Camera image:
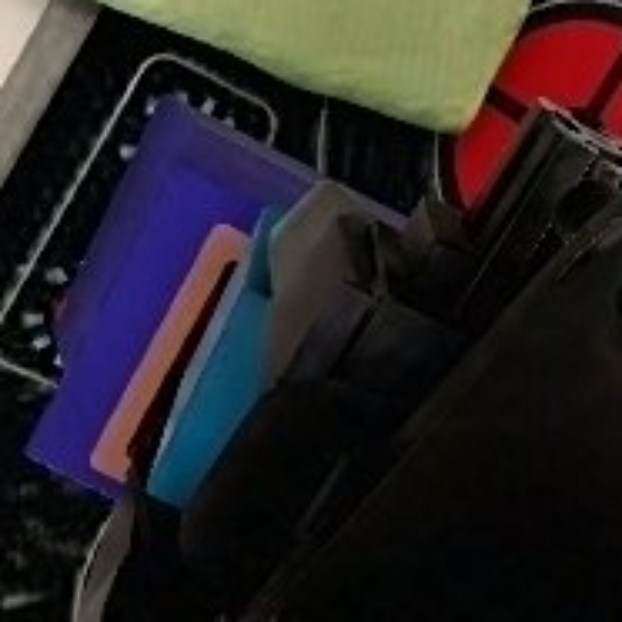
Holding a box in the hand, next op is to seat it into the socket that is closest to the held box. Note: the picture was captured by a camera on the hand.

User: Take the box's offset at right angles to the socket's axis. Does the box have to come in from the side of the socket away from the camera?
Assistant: No

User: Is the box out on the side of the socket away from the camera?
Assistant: No

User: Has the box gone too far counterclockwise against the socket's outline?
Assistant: Yes

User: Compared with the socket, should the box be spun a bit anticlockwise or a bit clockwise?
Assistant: clockwise

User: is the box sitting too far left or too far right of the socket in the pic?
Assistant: too far right

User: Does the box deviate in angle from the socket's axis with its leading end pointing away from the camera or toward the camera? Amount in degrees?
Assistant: 5.6° toward

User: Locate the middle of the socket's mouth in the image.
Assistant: (282, 413)

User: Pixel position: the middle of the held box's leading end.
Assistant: (324, 340)

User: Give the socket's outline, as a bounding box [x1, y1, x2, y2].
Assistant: [122, 257, 447, 559]

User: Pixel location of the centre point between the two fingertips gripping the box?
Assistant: (308, 366)

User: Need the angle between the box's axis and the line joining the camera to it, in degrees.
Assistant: 25.5

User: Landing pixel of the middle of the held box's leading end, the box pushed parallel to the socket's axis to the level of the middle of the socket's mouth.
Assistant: (324, 328)
